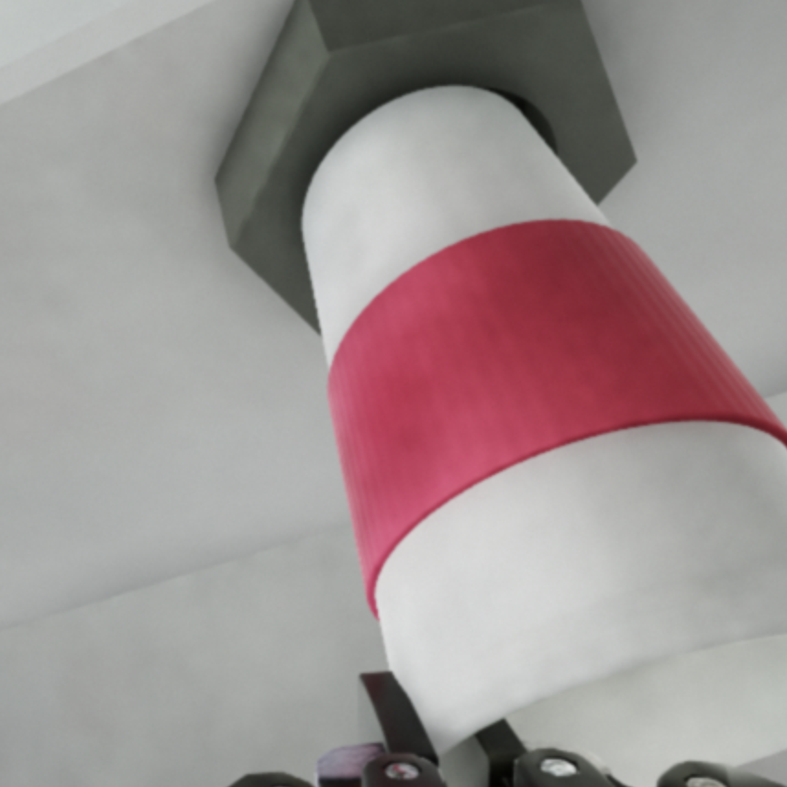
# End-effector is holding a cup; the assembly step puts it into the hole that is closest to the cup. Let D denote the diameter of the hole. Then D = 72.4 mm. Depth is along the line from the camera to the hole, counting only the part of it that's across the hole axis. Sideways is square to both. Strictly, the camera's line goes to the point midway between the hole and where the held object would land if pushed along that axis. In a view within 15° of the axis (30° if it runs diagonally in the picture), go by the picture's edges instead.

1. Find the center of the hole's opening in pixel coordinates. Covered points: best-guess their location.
(431, 206)

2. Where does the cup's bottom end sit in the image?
(417, 202)

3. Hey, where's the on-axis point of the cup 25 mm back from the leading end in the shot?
(441, 258)

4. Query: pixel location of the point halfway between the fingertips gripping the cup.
(413, 715)

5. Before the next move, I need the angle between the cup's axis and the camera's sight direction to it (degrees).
40

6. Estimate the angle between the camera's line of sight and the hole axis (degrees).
44

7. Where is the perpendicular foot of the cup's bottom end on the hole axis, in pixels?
(434, 214)

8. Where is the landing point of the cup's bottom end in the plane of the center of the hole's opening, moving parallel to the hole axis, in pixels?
(414, 194)

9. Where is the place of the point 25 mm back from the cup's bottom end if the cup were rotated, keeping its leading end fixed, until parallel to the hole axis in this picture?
(441, 262)

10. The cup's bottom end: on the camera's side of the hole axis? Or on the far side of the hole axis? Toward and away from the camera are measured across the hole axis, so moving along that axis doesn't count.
camera's side

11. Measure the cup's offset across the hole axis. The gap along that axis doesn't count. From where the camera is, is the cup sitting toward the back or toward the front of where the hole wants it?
front

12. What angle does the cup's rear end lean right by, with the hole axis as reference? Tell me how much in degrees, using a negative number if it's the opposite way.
1

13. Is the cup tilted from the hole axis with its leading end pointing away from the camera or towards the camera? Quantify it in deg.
3 degrees away

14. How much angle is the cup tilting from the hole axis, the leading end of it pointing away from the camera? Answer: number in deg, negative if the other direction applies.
3
